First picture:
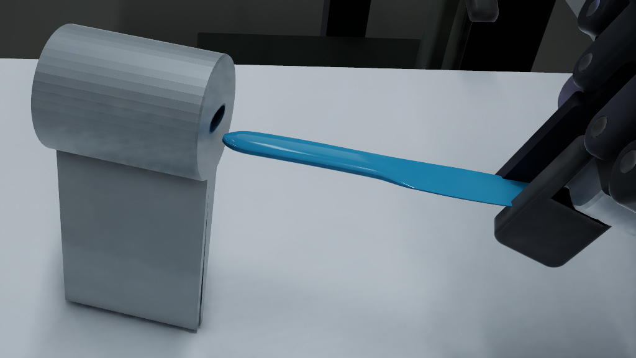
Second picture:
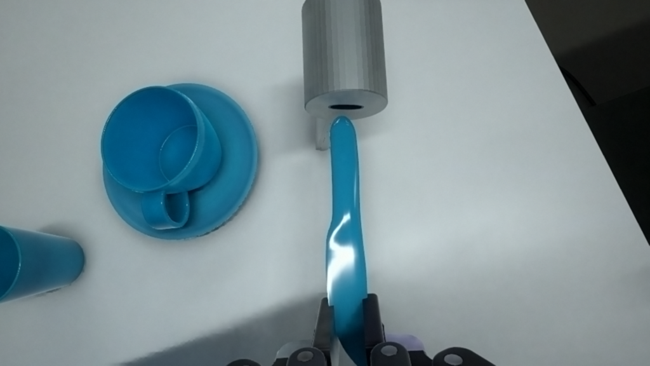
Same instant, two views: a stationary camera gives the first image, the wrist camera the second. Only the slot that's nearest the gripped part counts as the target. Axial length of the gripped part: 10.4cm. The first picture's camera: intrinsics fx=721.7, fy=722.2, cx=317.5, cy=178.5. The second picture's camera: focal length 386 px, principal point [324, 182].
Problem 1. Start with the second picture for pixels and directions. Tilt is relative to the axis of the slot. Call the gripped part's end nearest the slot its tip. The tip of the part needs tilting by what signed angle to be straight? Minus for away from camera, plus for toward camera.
+2°

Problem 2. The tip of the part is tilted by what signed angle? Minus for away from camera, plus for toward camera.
-2°

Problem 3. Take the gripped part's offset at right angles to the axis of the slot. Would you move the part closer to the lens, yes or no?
Yes

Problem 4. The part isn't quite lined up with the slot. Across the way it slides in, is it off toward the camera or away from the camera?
away

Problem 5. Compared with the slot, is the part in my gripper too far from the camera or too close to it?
It's too far from the camera.

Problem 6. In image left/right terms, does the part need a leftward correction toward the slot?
No
